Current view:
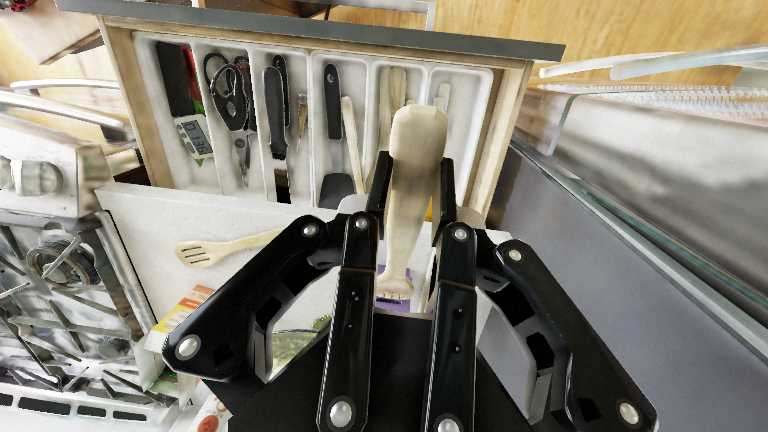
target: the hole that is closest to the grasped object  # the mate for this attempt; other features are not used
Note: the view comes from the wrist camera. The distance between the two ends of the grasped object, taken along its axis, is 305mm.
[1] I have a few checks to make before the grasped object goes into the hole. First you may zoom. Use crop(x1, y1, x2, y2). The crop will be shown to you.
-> crop(340, 210, 440, 310)
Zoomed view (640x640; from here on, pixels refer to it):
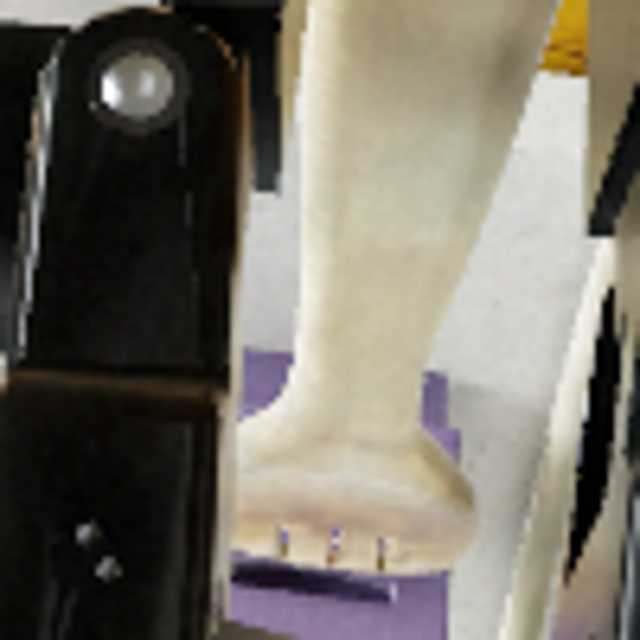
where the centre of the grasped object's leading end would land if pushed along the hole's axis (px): (330, 570)
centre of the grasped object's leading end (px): (331, 561)
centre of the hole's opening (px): (286, 572)
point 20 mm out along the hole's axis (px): (289, 549)
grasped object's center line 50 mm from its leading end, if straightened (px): (345, 496)
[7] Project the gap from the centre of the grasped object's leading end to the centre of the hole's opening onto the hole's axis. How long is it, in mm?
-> Unclear when looking along the axis: about 0 to 25 mm. A side view would help.
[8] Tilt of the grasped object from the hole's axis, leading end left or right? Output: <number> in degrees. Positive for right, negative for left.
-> 1
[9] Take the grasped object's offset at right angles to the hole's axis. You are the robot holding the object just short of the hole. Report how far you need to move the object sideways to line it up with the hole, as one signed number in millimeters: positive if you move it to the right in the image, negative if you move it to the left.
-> -9.2 mm
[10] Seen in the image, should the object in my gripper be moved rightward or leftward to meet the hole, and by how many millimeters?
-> Leftward, 9.2 mm
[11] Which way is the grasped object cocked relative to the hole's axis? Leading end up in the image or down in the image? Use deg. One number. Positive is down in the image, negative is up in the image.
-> -1
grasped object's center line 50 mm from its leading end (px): (342, 498)
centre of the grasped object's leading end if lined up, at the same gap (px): (287, 564)
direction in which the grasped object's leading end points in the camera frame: [-0.02, 0.49, 0.87]
